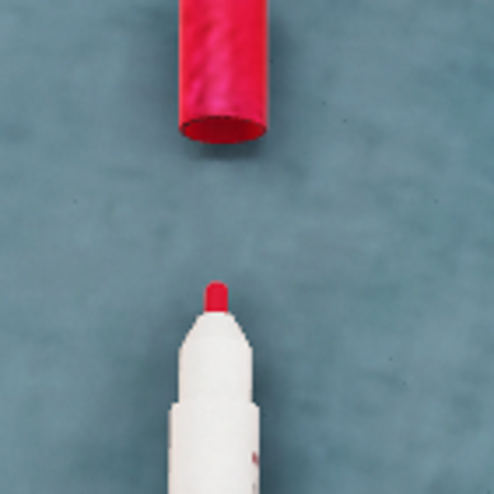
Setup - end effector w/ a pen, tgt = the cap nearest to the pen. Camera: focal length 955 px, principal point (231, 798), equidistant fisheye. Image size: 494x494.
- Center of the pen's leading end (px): (216, 283)
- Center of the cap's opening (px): (222, 130)
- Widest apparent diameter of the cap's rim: 77 px
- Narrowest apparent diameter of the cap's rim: 24 px
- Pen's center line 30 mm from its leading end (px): (214, 442)
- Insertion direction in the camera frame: [0.00, -0.94, -0.34]
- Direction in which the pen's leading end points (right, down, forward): [0.01, -1.00, -0.07]
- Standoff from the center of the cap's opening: 30.1 mm
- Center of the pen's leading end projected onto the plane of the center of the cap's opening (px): (217, 127)
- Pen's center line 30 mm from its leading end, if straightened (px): (216, 450)
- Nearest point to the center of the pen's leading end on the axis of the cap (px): (222, 285)

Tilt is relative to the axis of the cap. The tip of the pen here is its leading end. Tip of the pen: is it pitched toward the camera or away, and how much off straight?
Away, 16°

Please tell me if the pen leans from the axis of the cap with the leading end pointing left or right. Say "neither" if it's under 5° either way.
neither
